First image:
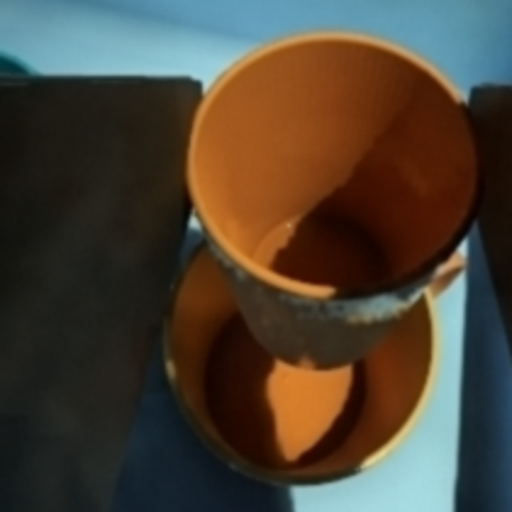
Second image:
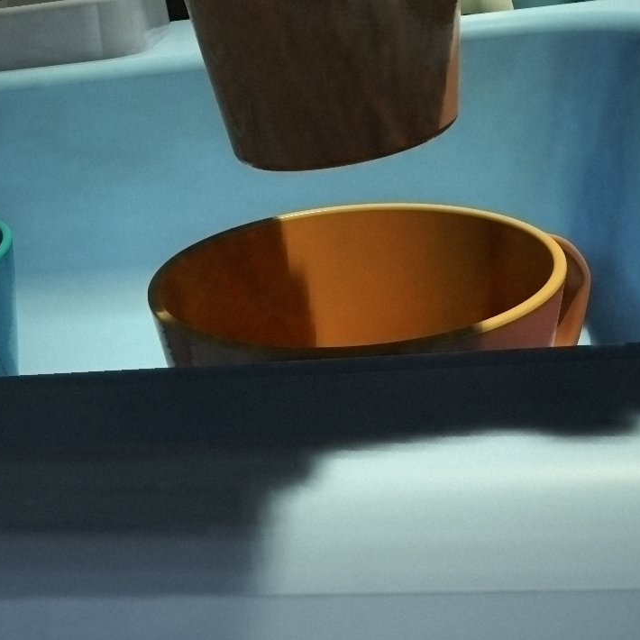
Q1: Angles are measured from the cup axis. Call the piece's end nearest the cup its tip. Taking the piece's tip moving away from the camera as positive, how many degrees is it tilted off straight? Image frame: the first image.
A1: 2°

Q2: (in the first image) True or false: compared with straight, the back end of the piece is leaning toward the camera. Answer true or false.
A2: true

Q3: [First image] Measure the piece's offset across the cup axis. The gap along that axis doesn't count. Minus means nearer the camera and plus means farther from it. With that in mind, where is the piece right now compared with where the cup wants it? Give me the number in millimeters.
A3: +0.6 mm

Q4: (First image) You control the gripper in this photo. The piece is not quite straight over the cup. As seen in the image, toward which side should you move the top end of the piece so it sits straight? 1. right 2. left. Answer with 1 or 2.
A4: 1

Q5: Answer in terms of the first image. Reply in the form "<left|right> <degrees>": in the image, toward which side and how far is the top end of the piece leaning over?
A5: left 4
